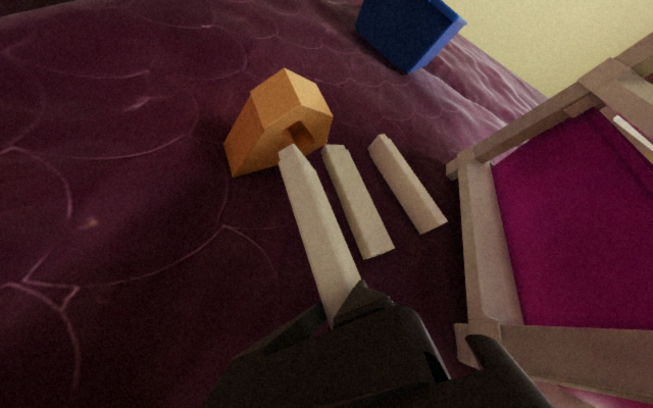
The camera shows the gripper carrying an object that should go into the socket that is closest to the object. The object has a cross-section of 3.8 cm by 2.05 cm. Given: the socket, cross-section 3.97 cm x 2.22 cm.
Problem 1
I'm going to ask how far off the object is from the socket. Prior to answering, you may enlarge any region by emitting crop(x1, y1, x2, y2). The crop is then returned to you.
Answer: crop(130, 90, 390, 350)
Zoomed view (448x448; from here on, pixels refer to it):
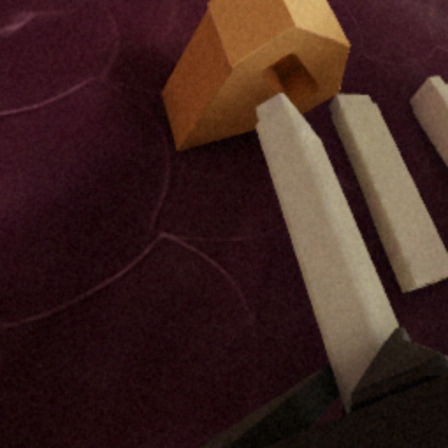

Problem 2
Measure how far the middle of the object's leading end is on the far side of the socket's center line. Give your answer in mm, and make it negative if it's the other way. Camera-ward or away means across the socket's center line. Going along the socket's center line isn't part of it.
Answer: -12.1
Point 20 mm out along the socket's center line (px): (304, 108)
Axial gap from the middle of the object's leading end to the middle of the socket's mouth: 29.8 mm

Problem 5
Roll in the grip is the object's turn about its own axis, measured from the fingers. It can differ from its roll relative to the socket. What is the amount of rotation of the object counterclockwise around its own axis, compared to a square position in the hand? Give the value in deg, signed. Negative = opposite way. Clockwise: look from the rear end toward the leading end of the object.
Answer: -1
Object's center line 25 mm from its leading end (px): (298, 156)
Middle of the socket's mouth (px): (292, 81)
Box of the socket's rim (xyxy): [258, 50, 321, 106]

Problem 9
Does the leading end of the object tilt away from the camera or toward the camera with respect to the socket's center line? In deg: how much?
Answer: Away, 7°

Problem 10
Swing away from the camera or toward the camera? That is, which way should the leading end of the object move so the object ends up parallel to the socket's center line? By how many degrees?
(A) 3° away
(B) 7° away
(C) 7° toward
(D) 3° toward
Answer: C
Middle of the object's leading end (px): (284, 119)

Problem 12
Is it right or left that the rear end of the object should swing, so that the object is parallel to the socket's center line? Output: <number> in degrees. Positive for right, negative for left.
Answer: 1
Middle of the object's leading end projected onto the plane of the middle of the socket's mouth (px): (267, 75)
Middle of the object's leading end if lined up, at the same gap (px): (310, 122)
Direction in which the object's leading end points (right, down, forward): [-0.34, -0.82, 0.46]

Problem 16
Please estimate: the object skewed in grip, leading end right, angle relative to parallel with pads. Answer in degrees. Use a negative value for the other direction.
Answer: 0
